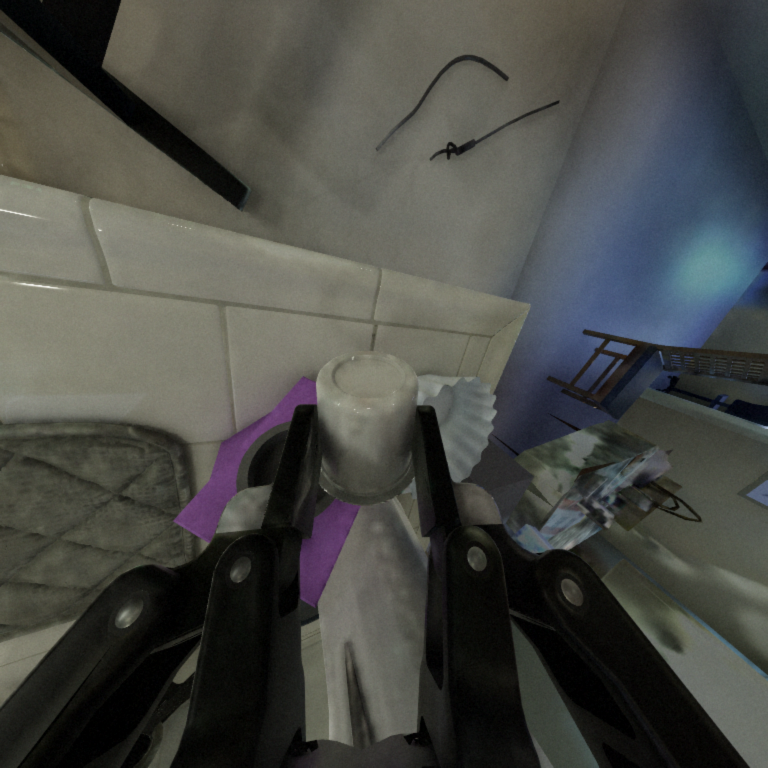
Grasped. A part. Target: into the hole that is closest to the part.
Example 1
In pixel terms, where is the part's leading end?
[366, 451]

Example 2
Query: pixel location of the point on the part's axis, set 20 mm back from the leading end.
[367, 422]

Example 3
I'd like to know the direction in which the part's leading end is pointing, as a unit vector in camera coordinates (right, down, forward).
[-0.07, 0.78, 0.62]

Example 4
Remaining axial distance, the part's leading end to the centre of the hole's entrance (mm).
38.9 mm

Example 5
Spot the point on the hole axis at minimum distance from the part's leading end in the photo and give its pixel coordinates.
[280, 441]

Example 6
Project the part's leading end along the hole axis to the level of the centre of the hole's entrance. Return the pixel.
[360, 473]

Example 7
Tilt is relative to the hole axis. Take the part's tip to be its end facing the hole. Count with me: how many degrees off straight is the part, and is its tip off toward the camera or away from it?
15.8 degrees, toward the camera.

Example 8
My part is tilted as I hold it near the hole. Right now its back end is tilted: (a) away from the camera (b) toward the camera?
a

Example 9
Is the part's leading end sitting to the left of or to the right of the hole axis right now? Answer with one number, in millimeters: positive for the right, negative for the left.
36.7

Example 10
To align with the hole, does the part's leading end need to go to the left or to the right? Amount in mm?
36.7 mm left

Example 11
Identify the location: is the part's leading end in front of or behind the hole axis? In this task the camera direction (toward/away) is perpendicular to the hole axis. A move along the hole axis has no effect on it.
In front

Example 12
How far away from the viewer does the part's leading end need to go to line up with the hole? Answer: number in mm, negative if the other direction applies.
14.5
